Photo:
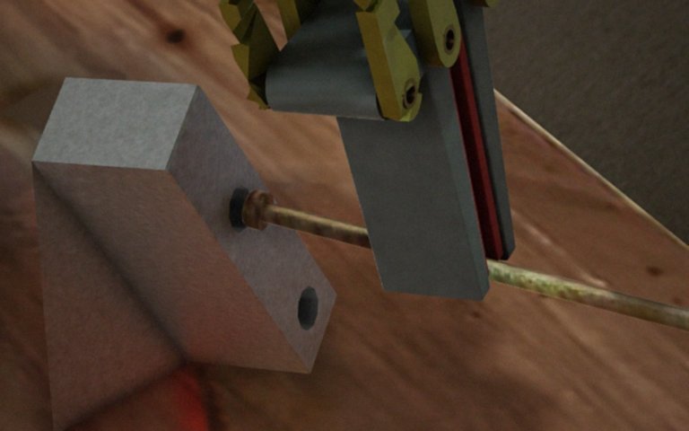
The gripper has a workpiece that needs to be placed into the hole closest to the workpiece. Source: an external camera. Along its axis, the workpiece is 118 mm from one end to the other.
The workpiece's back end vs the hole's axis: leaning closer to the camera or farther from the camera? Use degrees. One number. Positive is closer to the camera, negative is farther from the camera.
-6

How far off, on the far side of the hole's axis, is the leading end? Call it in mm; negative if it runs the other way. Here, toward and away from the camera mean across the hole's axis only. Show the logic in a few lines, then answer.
Leading end at (248, 207), hole at (240, 208)
Gap along the axis ≈ 1.9 mm
Pushed straight in, it lands at (240, 206)
Its miss has a component of 0.4 px farther from the camera
Scale that way ≈ 2.16 px/mm
Offset = 0.4 / 2.16 = 0.2 mm
Final answer: 0.2

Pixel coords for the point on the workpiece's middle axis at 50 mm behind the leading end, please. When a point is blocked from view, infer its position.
(461, 262)

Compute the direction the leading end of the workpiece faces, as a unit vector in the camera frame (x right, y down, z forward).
[-0.91, -0.23, 0.33]

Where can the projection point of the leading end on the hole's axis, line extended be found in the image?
(248, 209)
